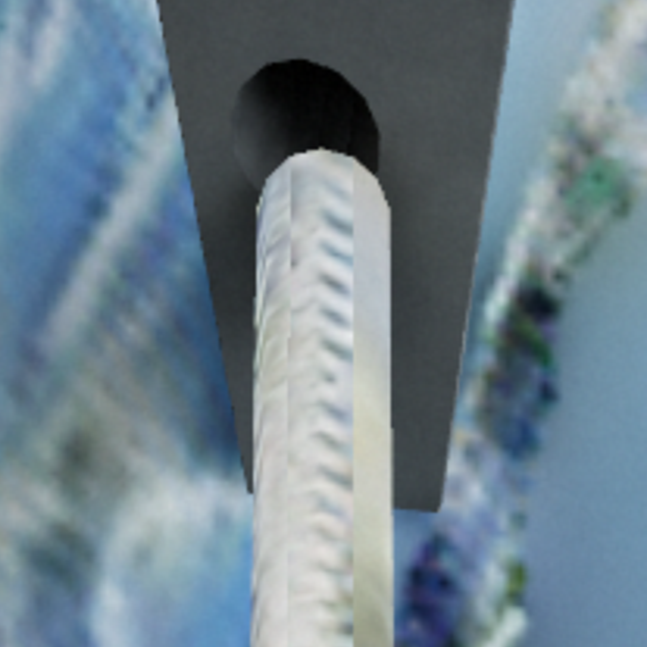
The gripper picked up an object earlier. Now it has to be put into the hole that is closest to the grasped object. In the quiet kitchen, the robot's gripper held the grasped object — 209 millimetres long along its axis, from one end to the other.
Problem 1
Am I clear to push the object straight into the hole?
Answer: No. Swing the object's tail end 6° to the left and 7° away from the viewer, pivoting on its leading end. Shift the object 3.5 mm to the left and 7.5 mm toward the viewer. Then push it straight in.
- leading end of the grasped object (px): [323, 222]
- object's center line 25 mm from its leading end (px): [322, 386]
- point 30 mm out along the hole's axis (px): [278, 372]
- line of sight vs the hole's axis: 44°
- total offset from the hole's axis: 8.3 mm
